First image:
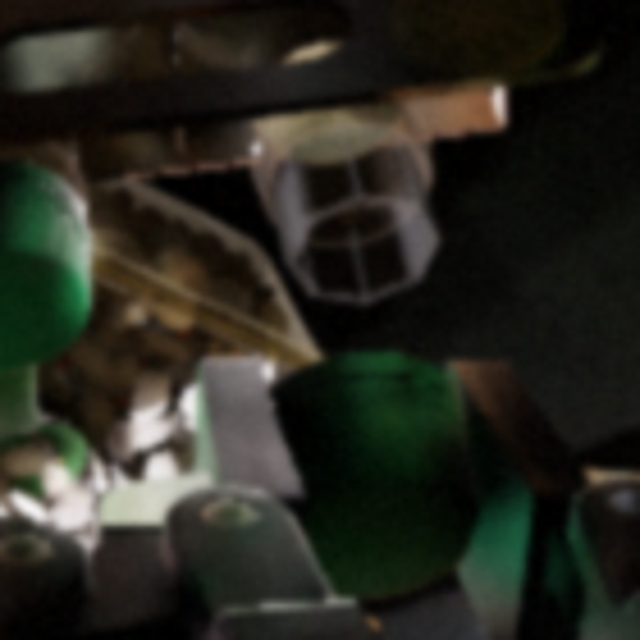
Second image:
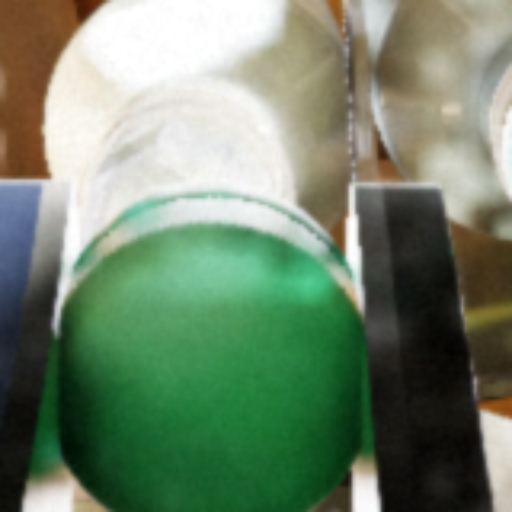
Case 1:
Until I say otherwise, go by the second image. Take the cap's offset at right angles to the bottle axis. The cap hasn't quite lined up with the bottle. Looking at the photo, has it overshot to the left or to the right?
It has overshot to the right.
